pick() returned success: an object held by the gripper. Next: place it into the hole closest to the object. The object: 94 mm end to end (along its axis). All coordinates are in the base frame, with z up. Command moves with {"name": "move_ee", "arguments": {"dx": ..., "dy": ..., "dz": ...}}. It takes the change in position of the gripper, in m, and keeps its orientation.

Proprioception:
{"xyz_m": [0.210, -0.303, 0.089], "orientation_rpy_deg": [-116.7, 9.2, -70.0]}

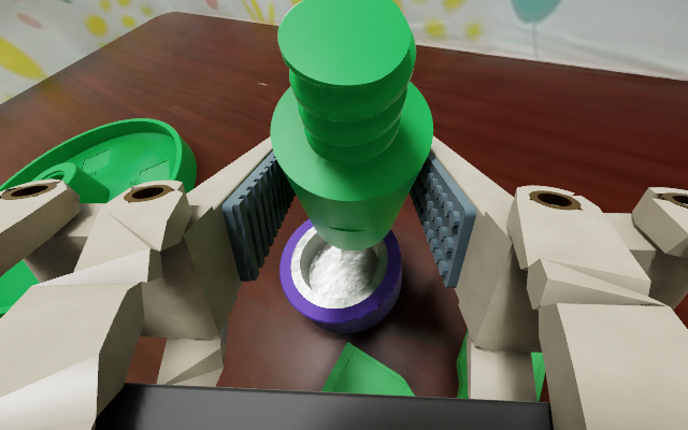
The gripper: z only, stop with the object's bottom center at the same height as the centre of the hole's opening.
{"name": "move_ee", "arguments": {"dx": 0.000, "dy": 0.000, "dz": -0.026}}

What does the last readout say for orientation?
[-116.7, 9.2, -70.0]
